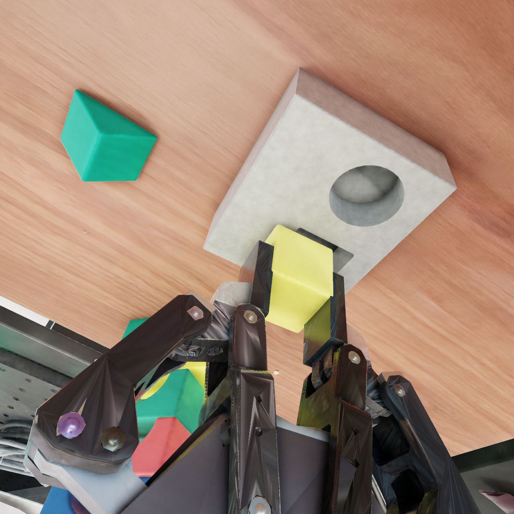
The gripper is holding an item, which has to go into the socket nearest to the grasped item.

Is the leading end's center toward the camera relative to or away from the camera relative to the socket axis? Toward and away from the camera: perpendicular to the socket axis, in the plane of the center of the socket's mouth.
toward
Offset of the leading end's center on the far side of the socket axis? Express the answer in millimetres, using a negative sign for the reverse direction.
-4.0
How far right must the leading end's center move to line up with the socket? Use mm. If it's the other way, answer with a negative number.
9.3
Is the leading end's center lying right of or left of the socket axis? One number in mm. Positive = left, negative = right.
9.3
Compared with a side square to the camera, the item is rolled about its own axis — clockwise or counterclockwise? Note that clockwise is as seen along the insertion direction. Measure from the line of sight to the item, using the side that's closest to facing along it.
clockwise
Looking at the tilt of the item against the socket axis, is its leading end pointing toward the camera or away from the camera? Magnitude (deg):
0°
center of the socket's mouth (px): (309, 261)
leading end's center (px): (289, 256)
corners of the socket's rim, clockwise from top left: (299, 226), (355, 255), (318, 292), (266, 267)
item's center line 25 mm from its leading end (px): (286, 296)
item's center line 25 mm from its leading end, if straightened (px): (285, 296)
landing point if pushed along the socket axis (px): (290, 253)
